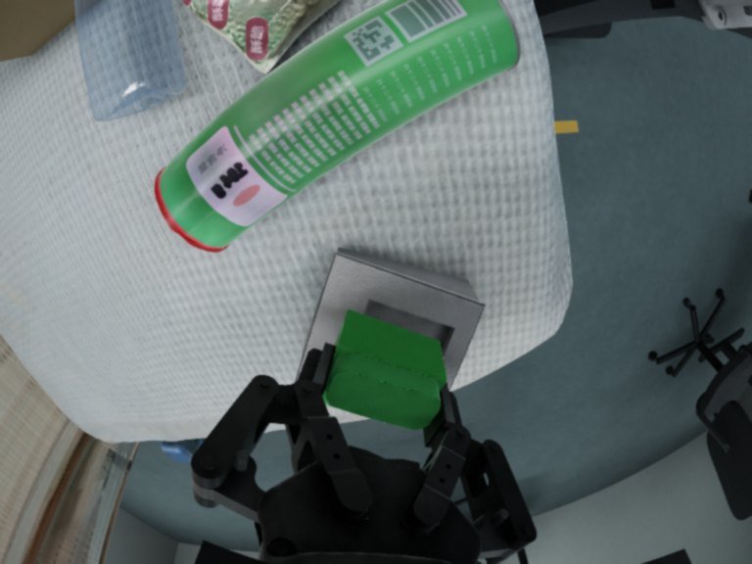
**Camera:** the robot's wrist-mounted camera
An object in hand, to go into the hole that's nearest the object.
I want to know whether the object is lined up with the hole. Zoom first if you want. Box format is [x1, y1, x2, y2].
[270, 260, 540, 530]
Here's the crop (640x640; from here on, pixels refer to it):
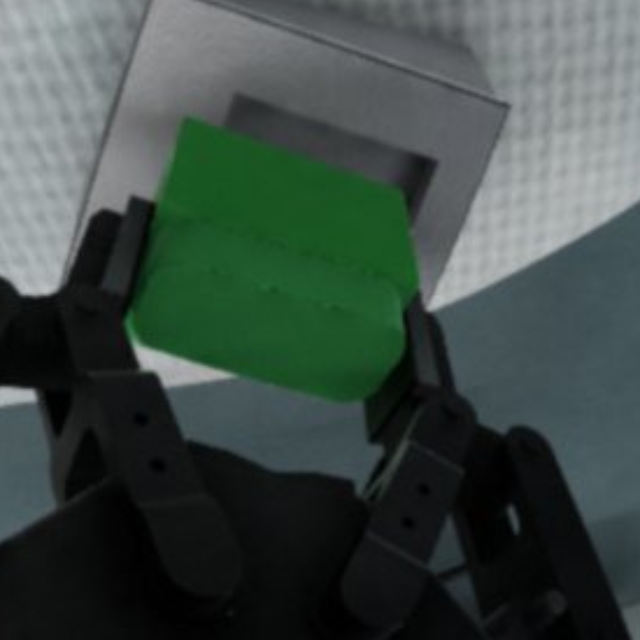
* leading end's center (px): (256, 238)
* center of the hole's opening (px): (302, 222)
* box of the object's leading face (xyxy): [123, 115, 403, 339]
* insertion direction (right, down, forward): [0.02, -0.12, 0.99]
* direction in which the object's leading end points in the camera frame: [0.05, -0.40, 0.92]
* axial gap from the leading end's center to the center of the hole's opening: 14.1 mm
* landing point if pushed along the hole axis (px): (257, 222)
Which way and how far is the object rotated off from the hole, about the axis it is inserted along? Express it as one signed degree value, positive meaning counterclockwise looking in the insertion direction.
-2°
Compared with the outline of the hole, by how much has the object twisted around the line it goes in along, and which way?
Clockwise, 2°.
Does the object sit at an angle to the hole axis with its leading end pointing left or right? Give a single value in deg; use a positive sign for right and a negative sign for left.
2
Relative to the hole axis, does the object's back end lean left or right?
left
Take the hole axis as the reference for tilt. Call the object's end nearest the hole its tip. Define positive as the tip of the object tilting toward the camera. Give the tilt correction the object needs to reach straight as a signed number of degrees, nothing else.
-16
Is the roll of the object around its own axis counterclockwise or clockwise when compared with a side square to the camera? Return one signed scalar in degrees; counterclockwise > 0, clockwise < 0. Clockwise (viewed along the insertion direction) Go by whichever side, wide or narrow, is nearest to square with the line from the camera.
-17
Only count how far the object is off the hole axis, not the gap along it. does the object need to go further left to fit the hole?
no
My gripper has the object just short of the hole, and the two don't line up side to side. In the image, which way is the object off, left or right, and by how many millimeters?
Left, 13.1 mm
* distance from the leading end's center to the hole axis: 13.1 mm
